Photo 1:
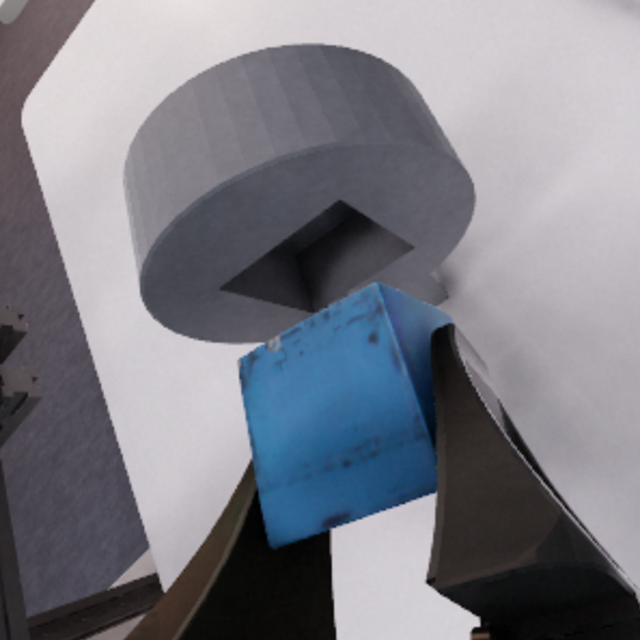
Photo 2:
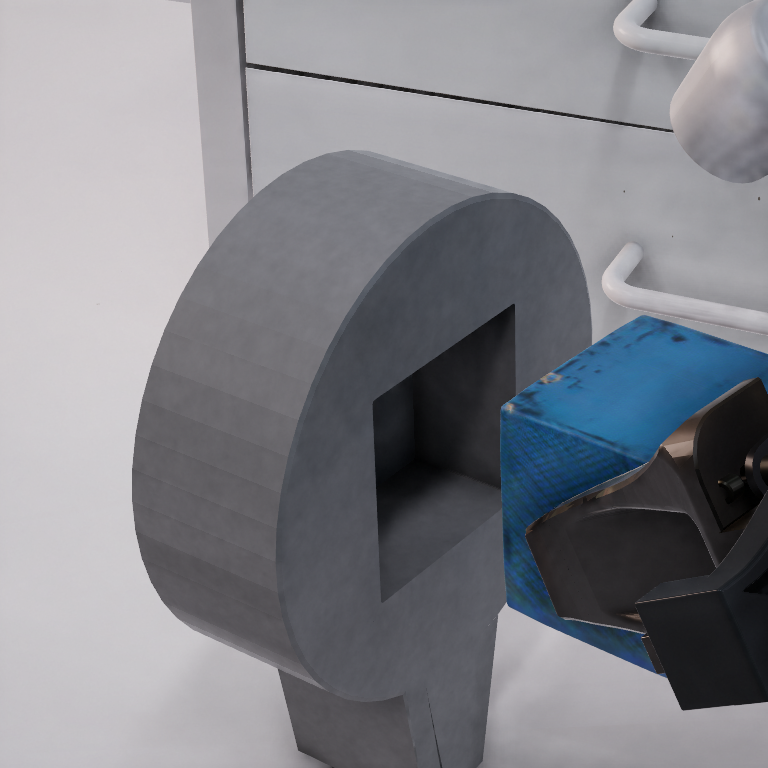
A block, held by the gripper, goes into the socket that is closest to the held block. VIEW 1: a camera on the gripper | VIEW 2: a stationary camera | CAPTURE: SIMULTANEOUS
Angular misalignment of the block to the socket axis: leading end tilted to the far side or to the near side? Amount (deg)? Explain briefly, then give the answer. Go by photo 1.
If it were straight, the block would be seen about 70° from end-on
It's seen about 70° from end-on
Its tail end leans 70 - 70 = 0°
=> 0°
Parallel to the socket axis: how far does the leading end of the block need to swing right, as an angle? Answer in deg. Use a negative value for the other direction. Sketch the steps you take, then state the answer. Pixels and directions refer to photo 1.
Leading end at [351, 334]
30 mm back along its center line: [380, 430]
If it were straight, that would be at [386, 427]
The difference has a component of 7.2 px left
At about 3.55 px/mm, that's 7.2 / 3.55 = 2.0 mm
Its tail end leans asin(2.0 / 30) = 4° that way, so its leading end points right
=> -4
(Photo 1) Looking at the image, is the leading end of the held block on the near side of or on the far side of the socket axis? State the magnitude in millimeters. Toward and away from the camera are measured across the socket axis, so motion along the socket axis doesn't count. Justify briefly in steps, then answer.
Photo 1: leading end at [351, 334], socket at [324, 266]
Photo 2: leading end at [573, 458], socket at [448, 452]
Let g be the gap along the axis, d the offset away from photo 1's camera, and s the offset to the right in photo 1
s ≈ 0.4 mm
In photo 1 it looks 22.6 mm out along the axis: 0.88 g + 0.48 d = 22.6
In photo 2 it looks -8.1 mm across the axis (down is positive): 0.98 d - 0.18 s = -8.1
Solving: g = 30.2 mm, d = -8.2 mm
=> 8.2 mm to the near side
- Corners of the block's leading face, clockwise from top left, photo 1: [233, 358], [376, 278], [451, 313], [334, 371]
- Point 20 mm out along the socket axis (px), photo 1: [343, 315]
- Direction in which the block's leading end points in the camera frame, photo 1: [-0.30, -0.85, 0.44]
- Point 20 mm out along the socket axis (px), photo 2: [523, 479]
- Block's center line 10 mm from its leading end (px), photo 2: [611, 472]
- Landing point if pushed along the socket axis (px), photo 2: [459, 417]
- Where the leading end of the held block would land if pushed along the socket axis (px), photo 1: [321, 255]
